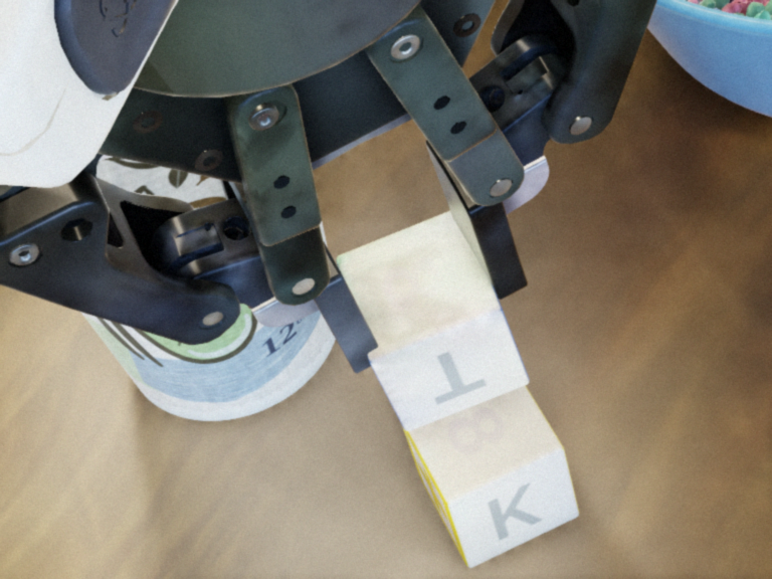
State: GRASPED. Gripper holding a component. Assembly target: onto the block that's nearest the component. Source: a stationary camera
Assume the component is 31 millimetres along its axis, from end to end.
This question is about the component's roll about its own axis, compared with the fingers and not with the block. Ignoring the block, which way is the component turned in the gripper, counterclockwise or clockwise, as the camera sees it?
It's turned clockwise in the gripper.
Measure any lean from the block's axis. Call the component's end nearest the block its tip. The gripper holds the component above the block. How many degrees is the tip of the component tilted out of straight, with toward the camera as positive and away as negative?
-6°
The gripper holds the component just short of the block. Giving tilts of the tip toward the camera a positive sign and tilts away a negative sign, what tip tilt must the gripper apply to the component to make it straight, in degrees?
+6°
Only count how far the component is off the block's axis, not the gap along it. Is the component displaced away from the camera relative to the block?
Yes
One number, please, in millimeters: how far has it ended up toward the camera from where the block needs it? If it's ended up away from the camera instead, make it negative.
-11 mm
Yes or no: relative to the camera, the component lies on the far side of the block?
Yes
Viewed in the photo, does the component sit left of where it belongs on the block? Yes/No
Yes
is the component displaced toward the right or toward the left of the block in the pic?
toward the left
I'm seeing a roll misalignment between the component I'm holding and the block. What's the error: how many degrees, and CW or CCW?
8° CW
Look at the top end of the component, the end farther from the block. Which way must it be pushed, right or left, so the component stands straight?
Right
